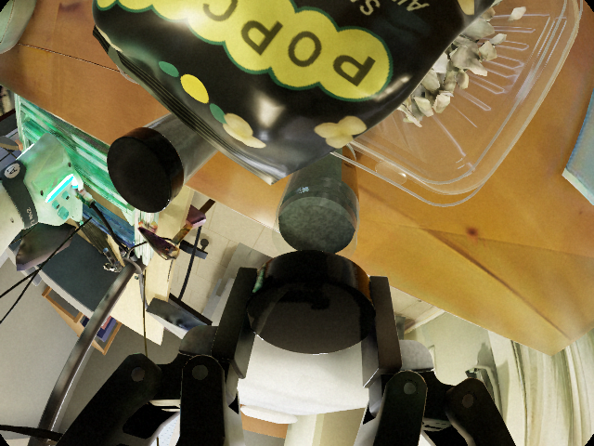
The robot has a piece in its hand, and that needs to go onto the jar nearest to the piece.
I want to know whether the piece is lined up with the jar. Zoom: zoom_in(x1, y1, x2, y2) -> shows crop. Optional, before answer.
zoom_in(200, 130, 410, 340)
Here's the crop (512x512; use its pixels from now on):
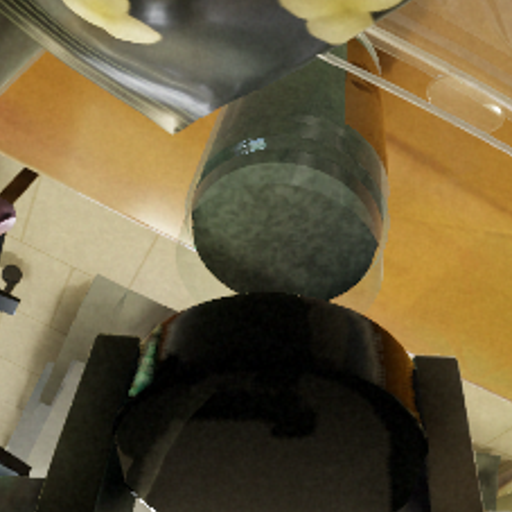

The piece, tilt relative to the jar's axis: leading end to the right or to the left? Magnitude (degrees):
Left, 4 degrees

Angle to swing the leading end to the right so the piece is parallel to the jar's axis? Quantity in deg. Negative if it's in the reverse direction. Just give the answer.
4

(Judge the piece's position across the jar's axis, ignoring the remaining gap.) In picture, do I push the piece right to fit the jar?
No

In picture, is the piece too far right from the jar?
Yes

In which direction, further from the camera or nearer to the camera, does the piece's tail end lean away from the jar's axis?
Nearer

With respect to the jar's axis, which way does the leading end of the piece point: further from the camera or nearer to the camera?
Further
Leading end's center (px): (272, 405)
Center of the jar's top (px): (282, 241)
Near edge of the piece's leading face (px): (291, 292)
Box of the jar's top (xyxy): [192, 163, 374, 305]
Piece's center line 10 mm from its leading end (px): (268, 458)
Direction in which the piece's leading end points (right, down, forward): [0.09, -0.54, 0.84]
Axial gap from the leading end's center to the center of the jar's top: 38.3 mm
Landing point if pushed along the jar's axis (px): (297, 242)
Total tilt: 7 degrees
